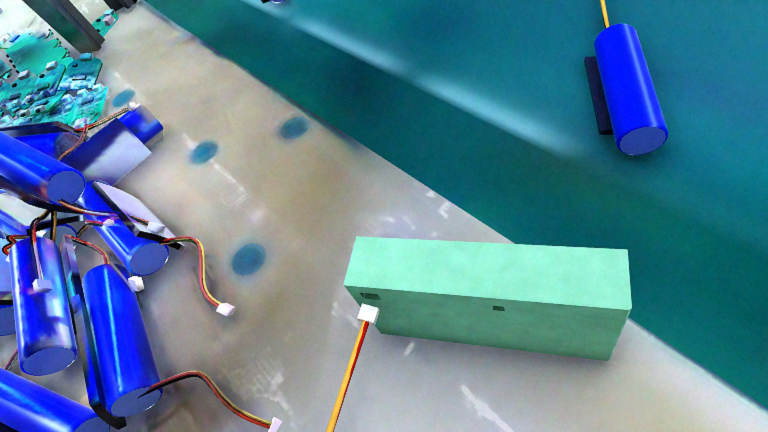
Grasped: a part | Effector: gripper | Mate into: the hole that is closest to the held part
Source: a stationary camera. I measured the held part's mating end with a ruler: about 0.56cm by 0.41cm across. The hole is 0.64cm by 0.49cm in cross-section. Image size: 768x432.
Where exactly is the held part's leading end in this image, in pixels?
[371, 307]

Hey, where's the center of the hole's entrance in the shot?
[370, 296]

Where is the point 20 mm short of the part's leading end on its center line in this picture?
[349, 366]

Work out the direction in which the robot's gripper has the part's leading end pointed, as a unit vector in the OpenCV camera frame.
[0.31, -0.81, 0.49]

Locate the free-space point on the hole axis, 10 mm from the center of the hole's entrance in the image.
[363, 326]

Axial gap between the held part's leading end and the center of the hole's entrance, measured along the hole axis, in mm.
2.4 mm

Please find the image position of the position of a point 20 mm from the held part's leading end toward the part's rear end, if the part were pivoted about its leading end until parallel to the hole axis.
[356, 368]

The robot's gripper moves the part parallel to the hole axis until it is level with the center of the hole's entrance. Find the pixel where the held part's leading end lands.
[372, 300]

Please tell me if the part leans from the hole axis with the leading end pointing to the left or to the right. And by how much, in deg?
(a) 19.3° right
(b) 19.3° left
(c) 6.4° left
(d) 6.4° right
d

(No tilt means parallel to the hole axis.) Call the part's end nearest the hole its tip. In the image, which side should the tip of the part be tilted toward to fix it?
Left

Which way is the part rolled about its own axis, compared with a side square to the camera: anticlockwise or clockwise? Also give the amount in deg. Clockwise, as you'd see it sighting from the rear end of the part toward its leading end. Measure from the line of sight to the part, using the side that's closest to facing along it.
13.8° anticlockwise

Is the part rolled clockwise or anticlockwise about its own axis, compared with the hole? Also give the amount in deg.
9.7° clockwise

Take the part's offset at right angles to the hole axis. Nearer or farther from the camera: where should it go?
nearer

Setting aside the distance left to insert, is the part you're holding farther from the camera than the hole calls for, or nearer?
Farther
